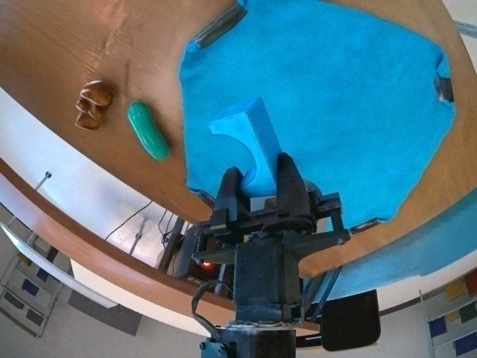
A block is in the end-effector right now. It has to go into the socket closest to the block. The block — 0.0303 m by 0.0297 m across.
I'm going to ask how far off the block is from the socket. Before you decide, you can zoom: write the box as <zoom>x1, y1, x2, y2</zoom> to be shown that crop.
<zoom>200, 80, 370, 250</zoom>
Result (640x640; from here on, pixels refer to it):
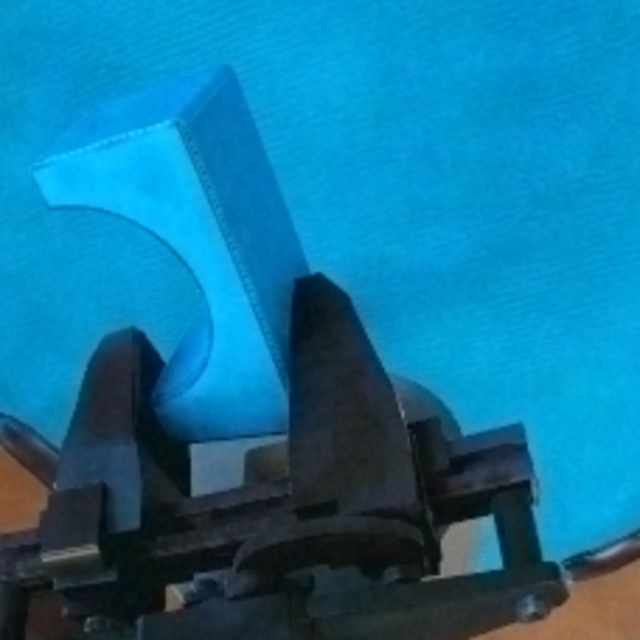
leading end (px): (253, 392)
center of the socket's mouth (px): (303, 484)
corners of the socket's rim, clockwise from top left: (245, 450), (365, 420), (370, 525), (236, 552)
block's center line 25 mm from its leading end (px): (208, 287)
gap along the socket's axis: 31.5 mm
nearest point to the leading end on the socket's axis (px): (250, 386)
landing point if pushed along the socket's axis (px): (305, 491)
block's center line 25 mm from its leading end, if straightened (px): (201, 297)
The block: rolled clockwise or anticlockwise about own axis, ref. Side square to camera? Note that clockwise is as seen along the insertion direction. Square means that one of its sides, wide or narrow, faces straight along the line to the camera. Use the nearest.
clockwise
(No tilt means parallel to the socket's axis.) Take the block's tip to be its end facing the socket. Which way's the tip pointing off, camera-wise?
Toward the camera.
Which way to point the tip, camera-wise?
Away from the camera.
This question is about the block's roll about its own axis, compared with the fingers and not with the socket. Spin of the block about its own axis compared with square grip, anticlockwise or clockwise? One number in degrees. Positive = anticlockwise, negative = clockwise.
-10.5
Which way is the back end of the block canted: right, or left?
It's canted right.
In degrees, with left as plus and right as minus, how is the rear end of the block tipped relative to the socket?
-5.0°
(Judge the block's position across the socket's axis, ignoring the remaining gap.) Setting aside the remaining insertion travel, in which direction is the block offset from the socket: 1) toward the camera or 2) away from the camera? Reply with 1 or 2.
1
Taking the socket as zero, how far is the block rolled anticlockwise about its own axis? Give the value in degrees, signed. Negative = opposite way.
-8.9
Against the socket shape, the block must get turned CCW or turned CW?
CCW
